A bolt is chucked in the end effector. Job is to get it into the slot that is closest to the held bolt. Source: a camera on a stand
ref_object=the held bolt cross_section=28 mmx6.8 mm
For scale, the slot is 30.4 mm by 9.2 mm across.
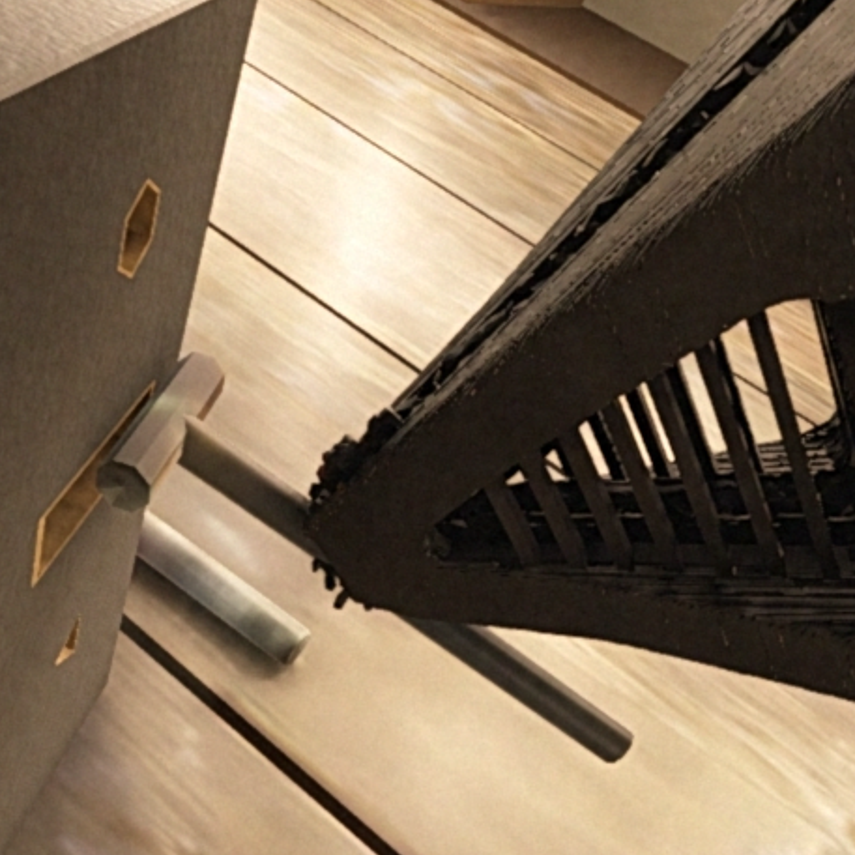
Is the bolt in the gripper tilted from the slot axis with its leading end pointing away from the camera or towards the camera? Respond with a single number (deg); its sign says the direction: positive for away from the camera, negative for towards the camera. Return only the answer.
-11
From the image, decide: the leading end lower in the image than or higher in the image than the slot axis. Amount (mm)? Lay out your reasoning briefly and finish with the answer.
Leading end at (142, 409), slot at (98, 475)
Gap along the axis ≈ 1.5 mm
Pushed straight in, it lands at (130, 404)
Its miss has a component of 78.3 px up in the image
Scale that way ≈ 8.33 px/mm
Offset = 78.3 / 8.33 = 9.4 mm
=> Higher, 9.4 mm
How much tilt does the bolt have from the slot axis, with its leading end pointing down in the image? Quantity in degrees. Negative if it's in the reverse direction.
-12
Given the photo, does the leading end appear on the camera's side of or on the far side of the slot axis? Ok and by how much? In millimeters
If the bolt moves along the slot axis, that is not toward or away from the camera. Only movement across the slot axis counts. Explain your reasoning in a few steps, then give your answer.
Leading end at (142, 409), slot at (98, 475)
Gap along the axis ≈ 1.5 mm
Pushed straight in, it lands at (130, 404)
Its miss has a component of 4.9 px away from the camera
Scale that way ≈ 2.06 px/mm
Offset = 4.9 / 2.06 = 2.4 mm
=> Far side, 2.4 mm
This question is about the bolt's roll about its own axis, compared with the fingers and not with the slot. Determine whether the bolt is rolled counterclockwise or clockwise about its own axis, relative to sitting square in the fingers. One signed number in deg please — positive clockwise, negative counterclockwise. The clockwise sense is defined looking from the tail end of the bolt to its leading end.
0
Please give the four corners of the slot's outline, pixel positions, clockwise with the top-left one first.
(151, 386), (139, 443), (37, 578), (44, 516)
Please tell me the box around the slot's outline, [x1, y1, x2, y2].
[37, 386, 151, 578]
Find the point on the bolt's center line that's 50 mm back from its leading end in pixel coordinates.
(457, 632)
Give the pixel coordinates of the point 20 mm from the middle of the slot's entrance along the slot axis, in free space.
(252, 540)
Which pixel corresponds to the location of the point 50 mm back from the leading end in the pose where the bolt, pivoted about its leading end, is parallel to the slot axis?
(516, 567)
